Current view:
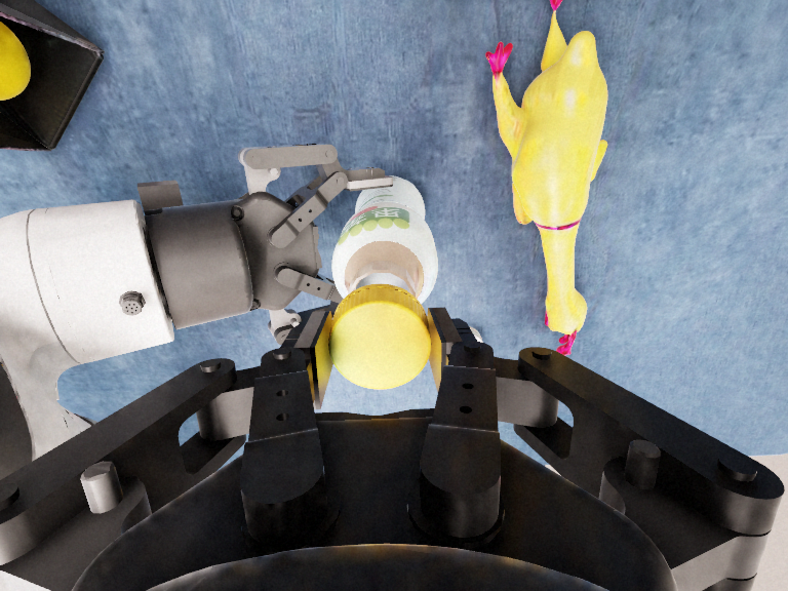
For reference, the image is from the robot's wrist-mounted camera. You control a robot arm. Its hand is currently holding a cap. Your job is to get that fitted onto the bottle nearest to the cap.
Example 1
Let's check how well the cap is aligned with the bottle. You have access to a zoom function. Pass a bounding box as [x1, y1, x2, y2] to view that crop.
[300, 210, 470, 380]
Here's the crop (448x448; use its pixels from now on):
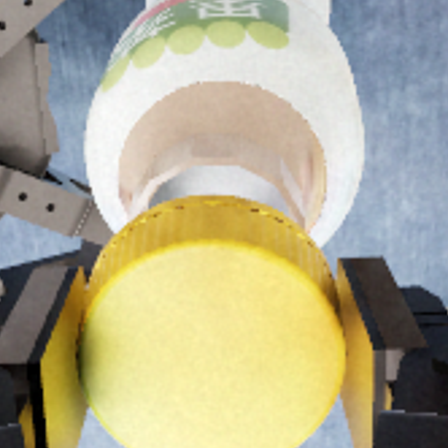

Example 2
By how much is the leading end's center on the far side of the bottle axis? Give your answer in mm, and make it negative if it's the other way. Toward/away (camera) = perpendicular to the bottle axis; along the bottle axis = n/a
-3.1

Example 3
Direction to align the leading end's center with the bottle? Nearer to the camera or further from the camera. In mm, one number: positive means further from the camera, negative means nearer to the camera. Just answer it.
3.1

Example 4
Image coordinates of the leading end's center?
(212, 309)

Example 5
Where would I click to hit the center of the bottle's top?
(216, 241)

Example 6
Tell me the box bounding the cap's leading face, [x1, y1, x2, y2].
[86, 192, 336, 415]

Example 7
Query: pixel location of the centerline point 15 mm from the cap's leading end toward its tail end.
(211, 359)

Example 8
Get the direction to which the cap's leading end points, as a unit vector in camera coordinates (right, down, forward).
[-0.02, -0.40, 0.91]

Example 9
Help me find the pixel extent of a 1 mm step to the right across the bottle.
5.4

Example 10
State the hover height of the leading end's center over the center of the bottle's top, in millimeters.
31.7 mm

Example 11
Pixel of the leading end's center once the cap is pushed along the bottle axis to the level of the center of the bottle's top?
(216, 226)

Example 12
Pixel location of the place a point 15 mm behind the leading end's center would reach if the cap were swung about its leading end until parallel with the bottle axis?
(210, 360)

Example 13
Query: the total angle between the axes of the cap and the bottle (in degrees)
0.7°
